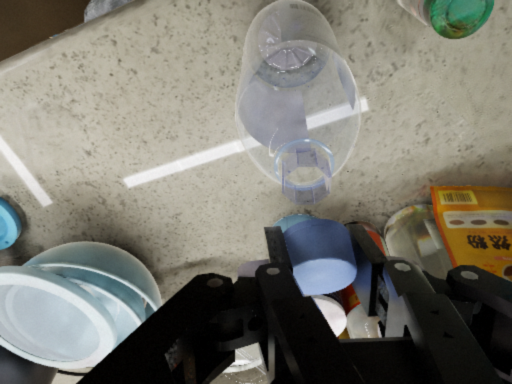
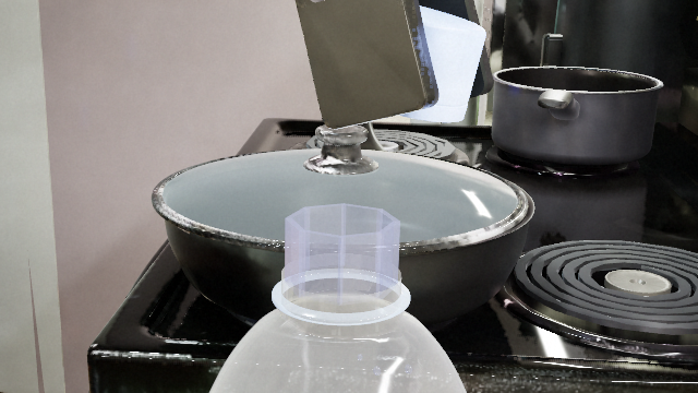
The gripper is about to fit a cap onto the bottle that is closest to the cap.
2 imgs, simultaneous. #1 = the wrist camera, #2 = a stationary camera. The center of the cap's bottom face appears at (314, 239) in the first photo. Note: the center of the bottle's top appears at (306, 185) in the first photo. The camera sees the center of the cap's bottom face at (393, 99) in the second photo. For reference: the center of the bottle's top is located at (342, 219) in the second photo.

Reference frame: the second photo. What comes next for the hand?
Tilt the cap's tail end 13° left, pivoting on its leading end. Move the cap 10 mm left and 2 mm away from the camera. Then push it straight on.
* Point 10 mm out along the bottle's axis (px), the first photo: (308, 197)
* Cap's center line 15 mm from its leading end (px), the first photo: (319, 270)
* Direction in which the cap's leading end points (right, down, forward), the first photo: [-0.03, -0.74, 0.67]
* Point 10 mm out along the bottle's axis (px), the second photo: (343, 174)
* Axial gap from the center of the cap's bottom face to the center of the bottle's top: 27 mm
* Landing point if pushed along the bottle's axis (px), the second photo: (388, 223)
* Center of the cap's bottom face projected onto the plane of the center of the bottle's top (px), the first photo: (309, 202)
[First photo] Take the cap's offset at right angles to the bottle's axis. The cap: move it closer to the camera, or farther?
Closer
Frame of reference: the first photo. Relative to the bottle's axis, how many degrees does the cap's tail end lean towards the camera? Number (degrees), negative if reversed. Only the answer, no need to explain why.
-13
